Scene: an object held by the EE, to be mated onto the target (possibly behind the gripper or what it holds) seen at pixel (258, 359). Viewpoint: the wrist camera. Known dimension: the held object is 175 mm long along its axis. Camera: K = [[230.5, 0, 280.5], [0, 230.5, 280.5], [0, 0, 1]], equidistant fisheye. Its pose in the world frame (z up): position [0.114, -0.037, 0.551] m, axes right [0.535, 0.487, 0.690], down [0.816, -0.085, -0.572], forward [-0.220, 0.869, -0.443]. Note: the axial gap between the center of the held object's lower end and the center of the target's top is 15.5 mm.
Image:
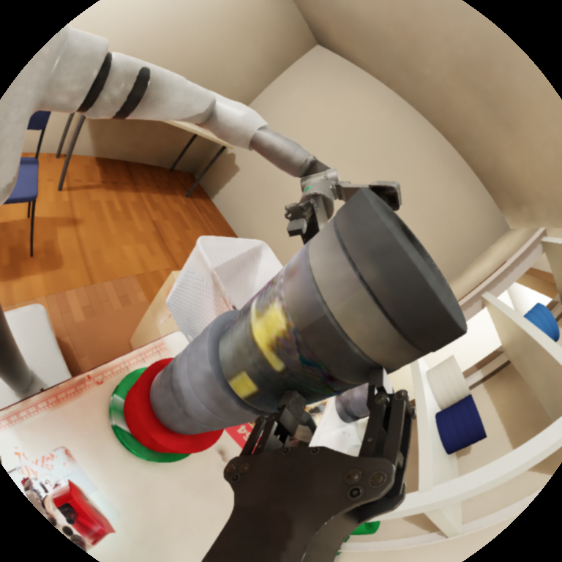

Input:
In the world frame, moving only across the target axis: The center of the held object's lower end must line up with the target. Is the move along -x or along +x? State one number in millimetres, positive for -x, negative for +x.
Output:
5.6

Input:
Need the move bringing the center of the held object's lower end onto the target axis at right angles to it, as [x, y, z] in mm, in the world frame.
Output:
[-5.6, 1.9, 0.0]

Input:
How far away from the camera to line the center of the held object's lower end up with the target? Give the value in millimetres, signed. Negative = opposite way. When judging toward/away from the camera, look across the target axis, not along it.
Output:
1.7

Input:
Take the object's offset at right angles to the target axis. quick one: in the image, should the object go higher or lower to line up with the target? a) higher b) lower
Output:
a

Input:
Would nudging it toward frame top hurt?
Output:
No

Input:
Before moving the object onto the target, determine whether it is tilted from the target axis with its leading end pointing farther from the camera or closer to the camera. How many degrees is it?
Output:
farther, 10°

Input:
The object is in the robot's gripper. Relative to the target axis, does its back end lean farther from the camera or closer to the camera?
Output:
closer

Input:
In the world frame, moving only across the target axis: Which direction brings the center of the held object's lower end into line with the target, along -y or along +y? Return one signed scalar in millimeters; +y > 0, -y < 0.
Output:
1.9

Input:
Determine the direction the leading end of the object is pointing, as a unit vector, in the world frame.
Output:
[0.02, 0.18, -0.98]

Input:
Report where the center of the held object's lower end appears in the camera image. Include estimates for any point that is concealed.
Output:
(269, 358)

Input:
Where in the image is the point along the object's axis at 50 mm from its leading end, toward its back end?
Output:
(300, 340)

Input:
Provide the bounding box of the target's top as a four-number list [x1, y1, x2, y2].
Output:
[207, 309, 298, 415]

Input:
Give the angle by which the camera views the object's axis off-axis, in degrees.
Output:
40°

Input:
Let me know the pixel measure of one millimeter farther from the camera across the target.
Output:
0.6

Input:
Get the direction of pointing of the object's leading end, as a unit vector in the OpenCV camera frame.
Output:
[-0.58, 0.56, 0.59]

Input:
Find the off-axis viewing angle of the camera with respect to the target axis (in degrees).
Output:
48°

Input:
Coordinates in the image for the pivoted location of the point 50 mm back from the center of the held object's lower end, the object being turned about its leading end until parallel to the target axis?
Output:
(305, 337)

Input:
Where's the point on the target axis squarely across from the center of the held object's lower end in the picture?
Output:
(267, 353)

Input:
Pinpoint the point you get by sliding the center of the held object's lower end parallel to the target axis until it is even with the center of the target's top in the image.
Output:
(260, 364)
